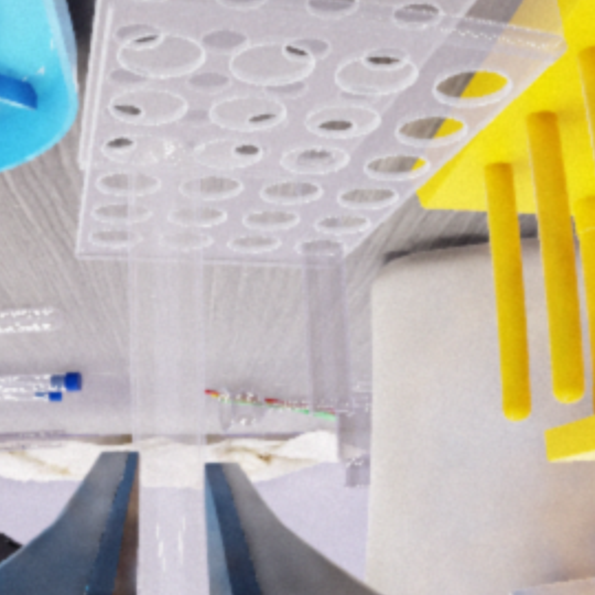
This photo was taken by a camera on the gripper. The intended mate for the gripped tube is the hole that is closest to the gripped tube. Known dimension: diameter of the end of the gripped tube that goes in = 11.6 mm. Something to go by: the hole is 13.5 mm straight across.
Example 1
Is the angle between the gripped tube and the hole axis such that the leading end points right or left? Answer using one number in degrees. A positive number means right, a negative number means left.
-1
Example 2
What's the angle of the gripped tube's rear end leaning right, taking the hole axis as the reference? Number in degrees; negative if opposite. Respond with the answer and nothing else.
1
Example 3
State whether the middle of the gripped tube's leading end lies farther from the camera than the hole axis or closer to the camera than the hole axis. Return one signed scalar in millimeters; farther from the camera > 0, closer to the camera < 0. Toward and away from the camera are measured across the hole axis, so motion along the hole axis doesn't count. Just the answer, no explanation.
1.7
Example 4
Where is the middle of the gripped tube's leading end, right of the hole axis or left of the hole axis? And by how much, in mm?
Right, 0.2 mm
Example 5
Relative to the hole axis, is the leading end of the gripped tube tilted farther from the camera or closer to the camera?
Closer
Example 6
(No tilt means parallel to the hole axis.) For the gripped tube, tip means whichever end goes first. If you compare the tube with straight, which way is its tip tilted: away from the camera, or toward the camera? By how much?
Toward the camera, 15 degrees
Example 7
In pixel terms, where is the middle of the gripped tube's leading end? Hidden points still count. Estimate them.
(163, 135)
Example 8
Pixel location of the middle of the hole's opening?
(161, 57)
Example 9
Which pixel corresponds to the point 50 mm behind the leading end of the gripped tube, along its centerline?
(169, 446)
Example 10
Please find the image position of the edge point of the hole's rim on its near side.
(161, 35)
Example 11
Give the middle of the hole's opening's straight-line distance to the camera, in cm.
15.1 cm
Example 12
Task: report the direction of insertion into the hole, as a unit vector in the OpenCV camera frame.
[-0.01, -0.99, 0.16]
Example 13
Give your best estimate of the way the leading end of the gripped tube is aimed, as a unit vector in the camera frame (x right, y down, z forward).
[-0.02, -0.99, -0.10]
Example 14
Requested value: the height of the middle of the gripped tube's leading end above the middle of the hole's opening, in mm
13.7 mm
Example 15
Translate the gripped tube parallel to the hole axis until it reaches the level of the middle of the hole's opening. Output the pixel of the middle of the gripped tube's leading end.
(162, 62)
